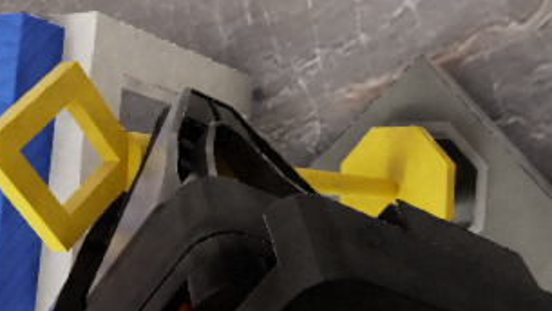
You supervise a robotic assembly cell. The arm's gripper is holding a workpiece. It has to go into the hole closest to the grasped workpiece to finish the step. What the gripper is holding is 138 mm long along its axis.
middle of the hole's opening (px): (414, 194)
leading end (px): (399, 190)
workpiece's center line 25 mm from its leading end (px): (353, 185)
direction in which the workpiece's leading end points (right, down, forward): [0.57, 0.04, 0.82]
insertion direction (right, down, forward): [0.45, 0.10, 0.89]
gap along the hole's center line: 5 mm
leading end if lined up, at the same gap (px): (408, 192)
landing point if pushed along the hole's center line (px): (405, 192)

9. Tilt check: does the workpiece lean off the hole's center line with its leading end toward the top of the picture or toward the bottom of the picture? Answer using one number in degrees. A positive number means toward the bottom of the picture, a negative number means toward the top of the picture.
-5

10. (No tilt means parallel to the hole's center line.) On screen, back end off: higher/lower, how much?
Lower, 5°

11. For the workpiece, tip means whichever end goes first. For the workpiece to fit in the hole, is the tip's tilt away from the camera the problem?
No

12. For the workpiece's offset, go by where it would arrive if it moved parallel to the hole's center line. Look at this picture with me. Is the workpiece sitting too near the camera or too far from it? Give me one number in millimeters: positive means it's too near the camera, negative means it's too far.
-3 mm
